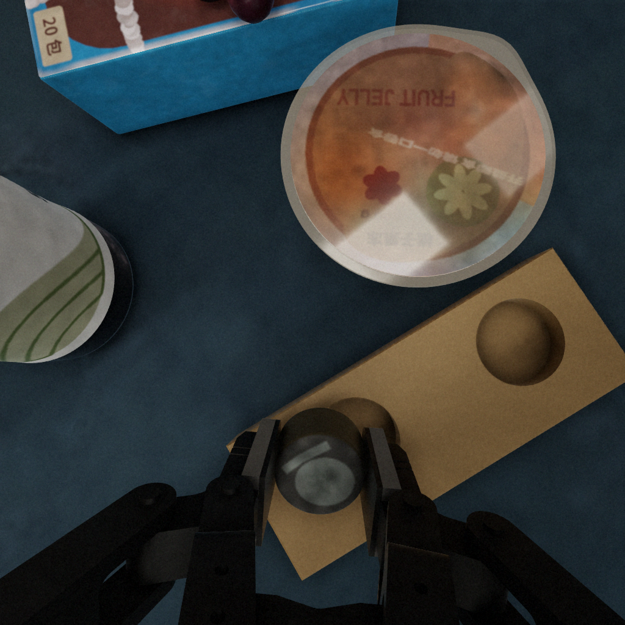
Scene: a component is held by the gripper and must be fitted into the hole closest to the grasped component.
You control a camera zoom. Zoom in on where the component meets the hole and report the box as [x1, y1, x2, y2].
[160, 290, 450, 580]
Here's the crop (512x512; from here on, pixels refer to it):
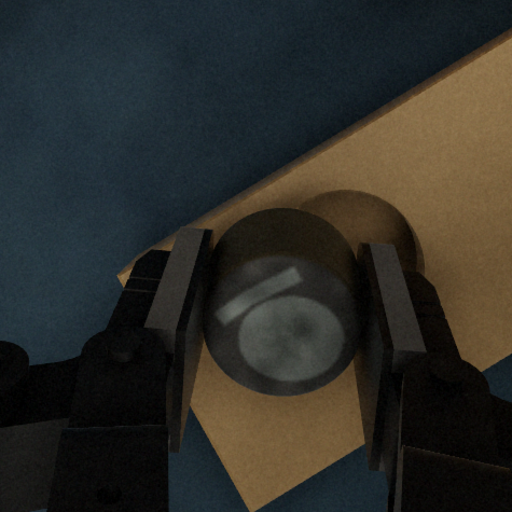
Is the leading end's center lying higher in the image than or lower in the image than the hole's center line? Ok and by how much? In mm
1.4 mm higher
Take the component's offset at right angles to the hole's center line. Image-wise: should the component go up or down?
Down
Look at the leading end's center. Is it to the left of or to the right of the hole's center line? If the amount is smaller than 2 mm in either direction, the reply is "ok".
left
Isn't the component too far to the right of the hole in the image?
No
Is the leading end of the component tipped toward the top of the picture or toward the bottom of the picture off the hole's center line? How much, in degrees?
17° up
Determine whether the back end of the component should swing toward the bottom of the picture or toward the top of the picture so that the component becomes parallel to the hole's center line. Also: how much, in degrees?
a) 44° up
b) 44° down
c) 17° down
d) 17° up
d
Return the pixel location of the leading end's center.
(283, 277)
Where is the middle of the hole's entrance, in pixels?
(346, 268)
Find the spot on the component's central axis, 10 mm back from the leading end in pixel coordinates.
(282, 304)
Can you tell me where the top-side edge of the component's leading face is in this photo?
(282, 207)
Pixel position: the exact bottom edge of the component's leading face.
(283, 344)
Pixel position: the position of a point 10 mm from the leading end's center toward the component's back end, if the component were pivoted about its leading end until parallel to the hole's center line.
(282, 289)
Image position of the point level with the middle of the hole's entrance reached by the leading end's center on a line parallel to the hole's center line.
(284, 261)
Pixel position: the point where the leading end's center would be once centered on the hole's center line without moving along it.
(351, 284)
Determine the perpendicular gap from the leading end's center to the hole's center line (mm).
14.0
